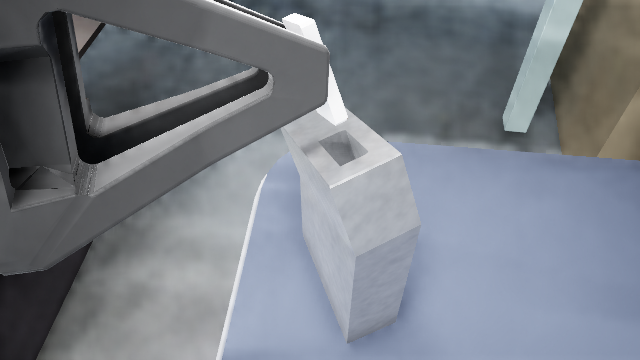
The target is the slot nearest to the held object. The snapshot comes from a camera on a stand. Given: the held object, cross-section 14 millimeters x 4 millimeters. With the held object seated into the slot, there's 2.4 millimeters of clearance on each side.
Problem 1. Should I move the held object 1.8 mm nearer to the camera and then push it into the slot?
No. Roll the held object 4° clockwise, as seen from its rear end. Then make that move, and slide it straight in.
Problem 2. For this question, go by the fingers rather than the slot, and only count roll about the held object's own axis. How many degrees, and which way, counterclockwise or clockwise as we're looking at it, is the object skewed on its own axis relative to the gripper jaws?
5 degrees counterclockwise
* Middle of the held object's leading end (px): (332, 115)
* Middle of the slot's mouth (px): (342, 146)
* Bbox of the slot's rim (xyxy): [317, 129, 369, 166]
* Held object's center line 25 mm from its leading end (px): (301, 29)
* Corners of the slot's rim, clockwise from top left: (317, 141), (344, 129), (369, 152), (340, 166)
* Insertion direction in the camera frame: [0.31, 0.81, 0.50]
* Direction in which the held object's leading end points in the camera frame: [0.33, 0.80, 0.51]
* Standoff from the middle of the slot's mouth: 9.1 mm
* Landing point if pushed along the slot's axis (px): (342, 143)
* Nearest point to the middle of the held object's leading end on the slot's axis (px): (332, 118)
